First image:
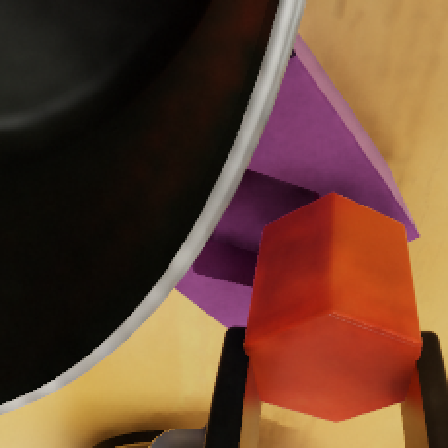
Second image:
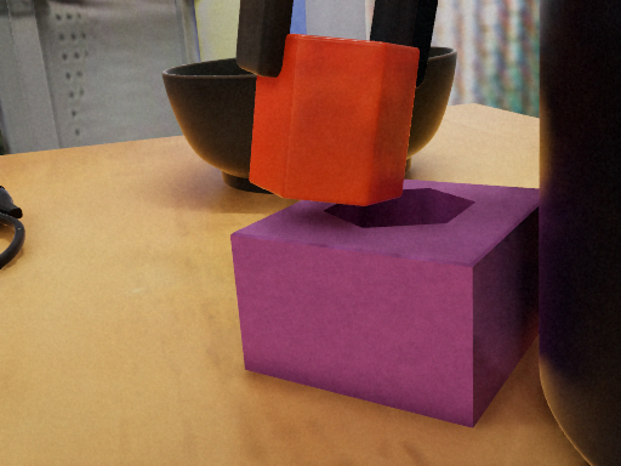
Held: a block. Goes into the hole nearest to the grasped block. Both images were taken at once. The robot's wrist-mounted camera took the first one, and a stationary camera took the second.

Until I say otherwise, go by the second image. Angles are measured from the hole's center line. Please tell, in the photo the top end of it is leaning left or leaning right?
right
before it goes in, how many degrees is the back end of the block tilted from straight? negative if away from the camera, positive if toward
-4.7°
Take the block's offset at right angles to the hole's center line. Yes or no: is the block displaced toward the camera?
Yes
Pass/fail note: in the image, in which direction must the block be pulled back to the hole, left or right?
Right
